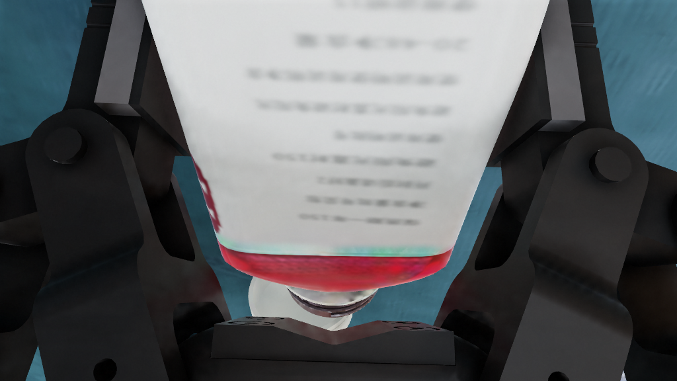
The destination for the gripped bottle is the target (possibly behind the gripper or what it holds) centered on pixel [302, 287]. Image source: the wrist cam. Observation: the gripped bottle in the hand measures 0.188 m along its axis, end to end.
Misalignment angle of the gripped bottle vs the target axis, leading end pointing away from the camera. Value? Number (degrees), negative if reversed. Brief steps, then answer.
Leading end at (332, 275)
50 mm back along its center line: (335, 177)
If it were straight, that would be at (337, 167)
The difference has a component of 9.2 px closer to the camera
At about 2.08 px/mm, that's 9.2 / 2.08 = 4.4 mm
Its rear end leans asin(4.4 / 50) = 5° that way, so its leading end points farther from the camera
Answer: +5

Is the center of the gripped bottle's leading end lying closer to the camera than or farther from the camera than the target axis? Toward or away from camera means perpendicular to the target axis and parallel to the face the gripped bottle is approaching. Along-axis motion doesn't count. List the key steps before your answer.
Leading end at (332, 275), target at (302, 287)
Gap along the axis ≈ 9.0 mm
Pushed straight in, it lands at (331, 289)
Its miss has a component of 2.1 px closer to the camera
Scale that way ≈ 2.13 px/mm
Offset = 2.1 / 2.13 = 1.0 mm
Answer: Closer

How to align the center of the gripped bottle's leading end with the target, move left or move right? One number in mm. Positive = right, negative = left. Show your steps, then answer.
Leading end at (332, 275), target at (302, 287)
Gap along the axis ≈ 9.0 mm
Pushed straight in, it lands at (331, 289)
Its miss has a component of 28.6 px right
Scale that way ≈ 2.56 px/mm
Offset = 28.6 / 2.56 = 11.2 mm
Answer: -11.2

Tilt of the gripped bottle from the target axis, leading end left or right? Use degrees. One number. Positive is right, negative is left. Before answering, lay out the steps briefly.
Leading end at (332, 275)
50 mm back along its center line: (335, 177)
If it were straight, that would be at (337, 167)
The difference has a component of 2.4 px left
At about 3.45 px/mm, that's 2.4 / 3.45 = 0.7 mm
Its rear end leans asin(0.7 / 50) = 1° that way, so its leading end points right
Answer: +1
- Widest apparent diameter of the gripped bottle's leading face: 91 px
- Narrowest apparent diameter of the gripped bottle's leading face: 79 px
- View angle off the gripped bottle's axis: 33°
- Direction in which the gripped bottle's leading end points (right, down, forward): [-0.03, 0.71, 0.70]
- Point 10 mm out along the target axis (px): (302, 271)
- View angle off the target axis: 36°
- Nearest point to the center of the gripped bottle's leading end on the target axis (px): (302, 272)
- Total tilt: 5°
